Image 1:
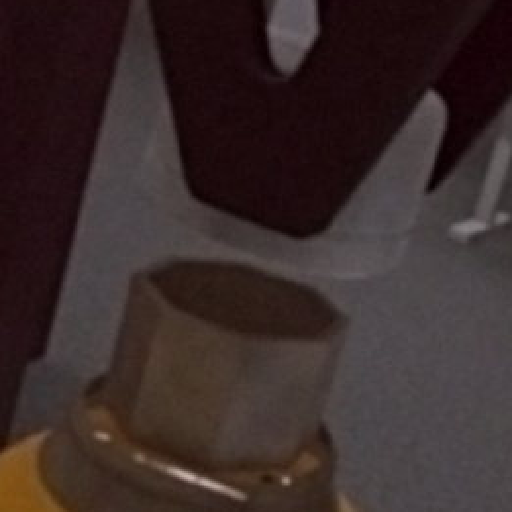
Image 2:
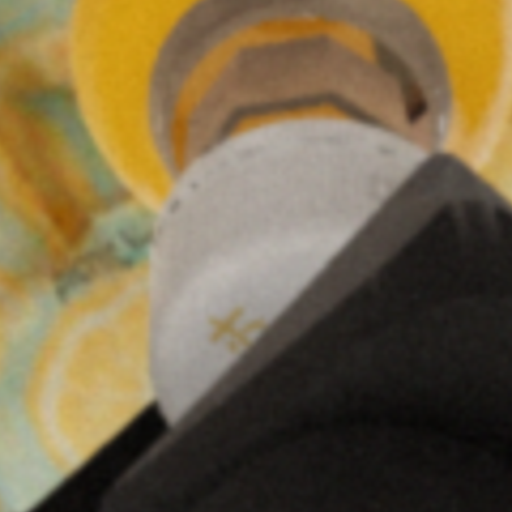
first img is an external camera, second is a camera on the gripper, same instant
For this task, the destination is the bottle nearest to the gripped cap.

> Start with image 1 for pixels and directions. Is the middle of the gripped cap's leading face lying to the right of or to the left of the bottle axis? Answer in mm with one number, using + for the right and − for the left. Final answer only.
0.6
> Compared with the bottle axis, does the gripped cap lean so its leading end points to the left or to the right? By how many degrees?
2 degrees left
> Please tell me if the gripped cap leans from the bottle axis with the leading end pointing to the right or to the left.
left
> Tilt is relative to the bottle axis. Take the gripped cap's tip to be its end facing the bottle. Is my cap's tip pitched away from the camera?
Yes.
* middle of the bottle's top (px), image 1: (245, 297)
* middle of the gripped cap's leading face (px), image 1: (273, 216)
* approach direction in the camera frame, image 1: [-0.30, 0.93, 0.19]
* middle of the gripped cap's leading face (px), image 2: (313, 256)
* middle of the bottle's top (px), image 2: (305, 203)
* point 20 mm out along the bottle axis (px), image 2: (310, 306)
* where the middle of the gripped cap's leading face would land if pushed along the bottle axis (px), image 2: (310, 205)
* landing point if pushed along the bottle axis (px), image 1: (250, 299)
